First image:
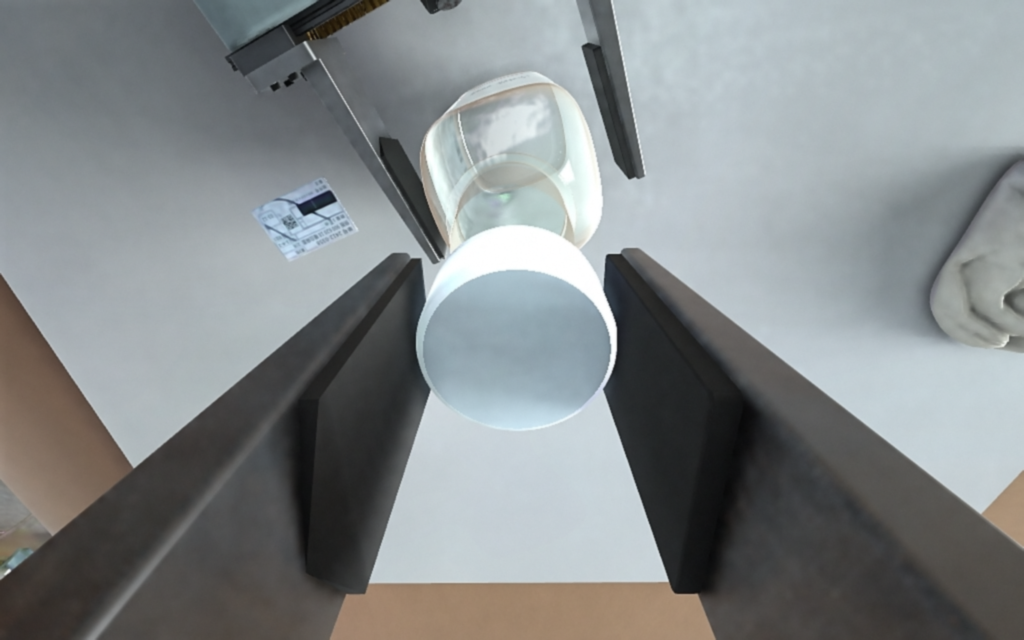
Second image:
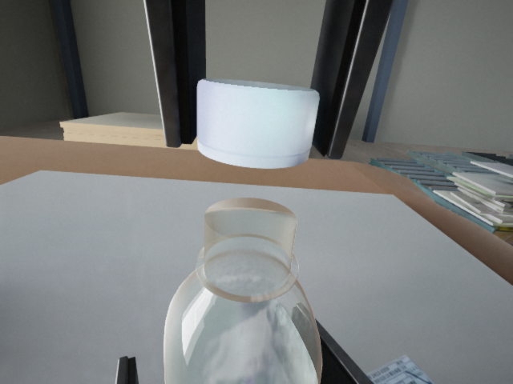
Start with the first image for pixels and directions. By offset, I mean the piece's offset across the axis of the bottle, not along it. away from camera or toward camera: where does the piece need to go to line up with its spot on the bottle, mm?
toward camera, 4.7 mm
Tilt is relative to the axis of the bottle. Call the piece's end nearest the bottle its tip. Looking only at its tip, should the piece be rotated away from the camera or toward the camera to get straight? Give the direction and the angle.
Toward the camera, 3.9°
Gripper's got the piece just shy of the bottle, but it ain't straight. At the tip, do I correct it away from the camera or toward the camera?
Toward
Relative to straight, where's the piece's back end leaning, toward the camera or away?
It's leaning toward the camera.
